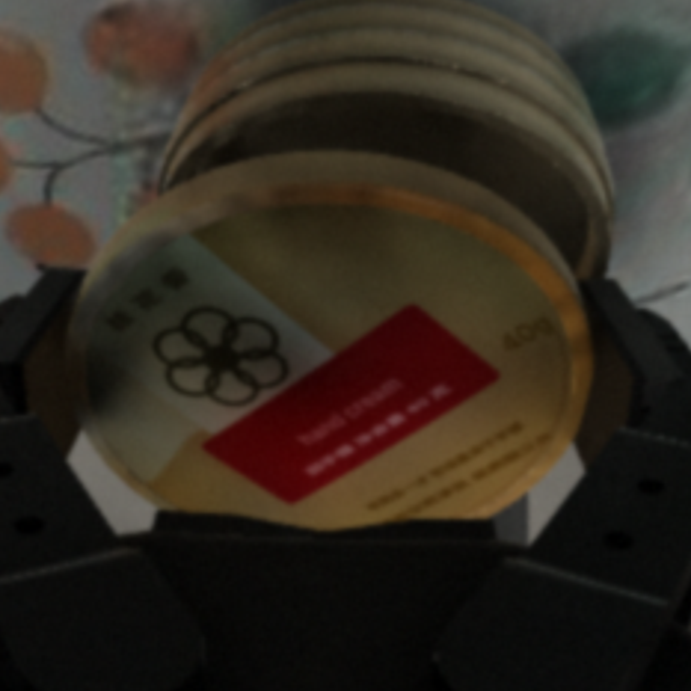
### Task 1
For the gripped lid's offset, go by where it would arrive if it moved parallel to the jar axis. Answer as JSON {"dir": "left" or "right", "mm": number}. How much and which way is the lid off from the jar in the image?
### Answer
{"dir": "left", "mm": 6}
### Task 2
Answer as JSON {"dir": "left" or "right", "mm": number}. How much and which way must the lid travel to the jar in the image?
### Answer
{"dir": "right", "mm": 6}
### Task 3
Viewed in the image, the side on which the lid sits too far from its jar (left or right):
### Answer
Left
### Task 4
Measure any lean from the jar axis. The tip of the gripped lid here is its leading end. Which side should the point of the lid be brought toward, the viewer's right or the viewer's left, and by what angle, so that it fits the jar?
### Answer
The viewer's right, 4.0°
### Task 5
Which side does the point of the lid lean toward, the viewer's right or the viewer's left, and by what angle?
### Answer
The viewer's left, 4.0°
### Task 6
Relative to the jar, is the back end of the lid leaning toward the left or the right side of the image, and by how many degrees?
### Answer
Toward the right side, 4.0 degrees
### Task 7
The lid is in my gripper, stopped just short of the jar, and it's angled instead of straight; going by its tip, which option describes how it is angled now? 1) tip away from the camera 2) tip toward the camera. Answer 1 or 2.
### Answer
1
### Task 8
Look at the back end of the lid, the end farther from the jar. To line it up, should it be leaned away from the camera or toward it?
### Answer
Away
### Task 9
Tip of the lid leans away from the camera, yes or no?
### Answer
Yes
